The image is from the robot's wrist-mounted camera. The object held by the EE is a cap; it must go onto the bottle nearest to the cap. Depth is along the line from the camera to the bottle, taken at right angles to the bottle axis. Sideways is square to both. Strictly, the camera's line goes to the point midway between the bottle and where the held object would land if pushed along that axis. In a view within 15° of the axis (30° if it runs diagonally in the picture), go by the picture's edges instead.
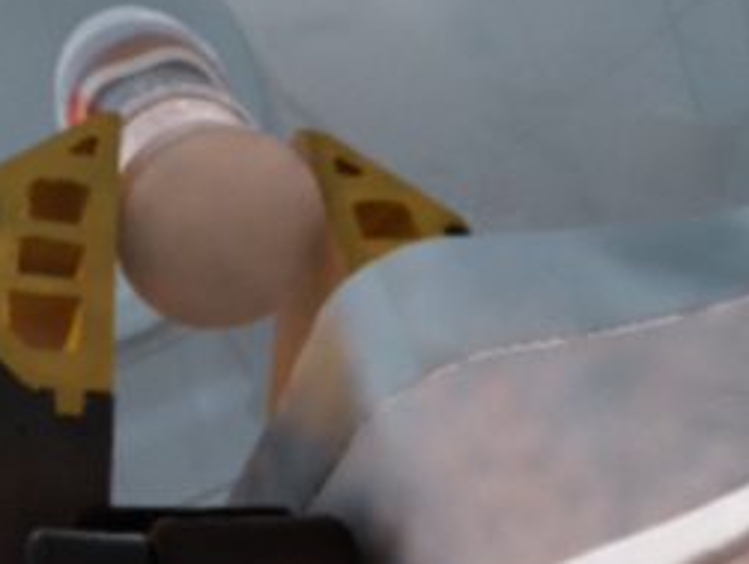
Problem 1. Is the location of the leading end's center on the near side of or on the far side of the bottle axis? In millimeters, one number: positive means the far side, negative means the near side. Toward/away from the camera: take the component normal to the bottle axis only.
-0.2
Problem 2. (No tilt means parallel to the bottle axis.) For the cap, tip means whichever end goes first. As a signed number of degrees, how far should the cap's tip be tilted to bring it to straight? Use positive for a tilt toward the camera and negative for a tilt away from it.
+7°
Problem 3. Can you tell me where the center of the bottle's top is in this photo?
(193, 189)
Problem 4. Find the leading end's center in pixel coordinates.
(209, 216)
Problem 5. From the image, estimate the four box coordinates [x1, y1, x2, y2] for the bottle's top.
[111, 110, 273, 264]
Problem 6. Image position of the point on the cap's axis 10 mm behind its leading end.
(220, 228)
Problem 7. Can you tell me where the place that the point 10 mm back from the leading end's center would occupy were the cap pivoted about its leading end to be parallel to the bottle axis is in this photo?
(220, 235)
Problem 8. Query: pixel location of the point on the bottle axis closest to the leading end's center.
(210, 218)
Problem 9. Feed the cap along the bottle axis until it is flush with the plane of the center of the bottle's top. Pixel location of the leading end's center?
(193, 188)
